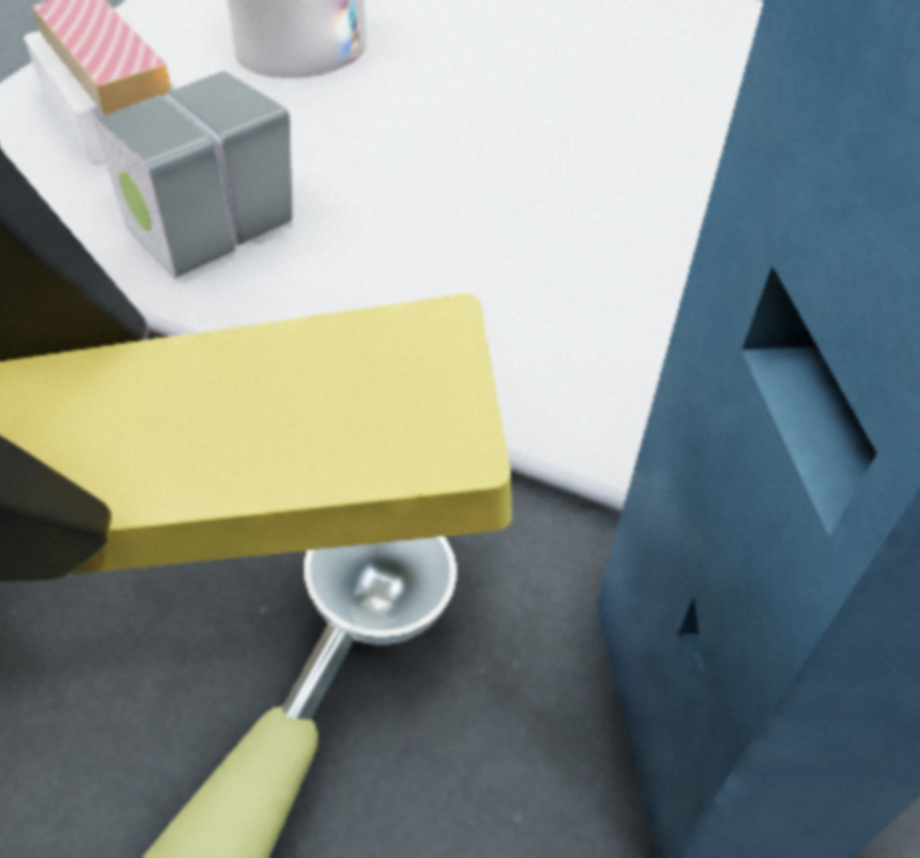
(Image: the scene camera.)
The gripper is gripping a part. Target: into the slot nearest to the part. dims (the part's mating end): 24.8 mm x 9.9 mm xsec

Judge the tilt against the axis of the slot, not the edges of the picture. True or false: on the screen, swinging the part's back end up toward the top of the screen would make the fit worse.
False

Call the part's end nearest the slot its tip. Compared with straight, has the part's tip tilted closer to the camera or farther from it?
Closer to the camera.
